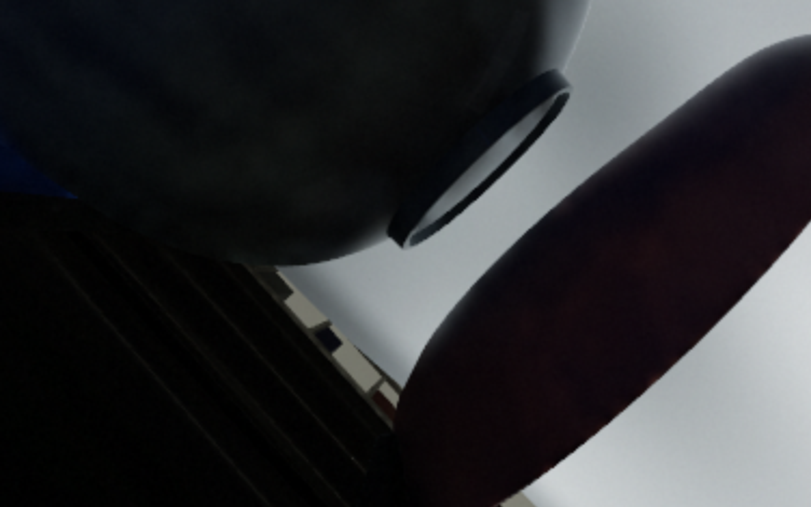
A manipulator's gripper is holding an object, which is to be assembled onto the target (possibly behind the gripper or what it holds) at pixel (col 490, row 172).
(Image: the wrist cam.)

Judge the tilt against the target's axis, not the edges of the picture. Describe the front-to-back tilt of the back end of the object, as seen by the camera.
Leaning toward the camera
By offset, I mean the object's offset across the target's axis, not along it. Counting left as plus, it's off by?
-3.3 mm
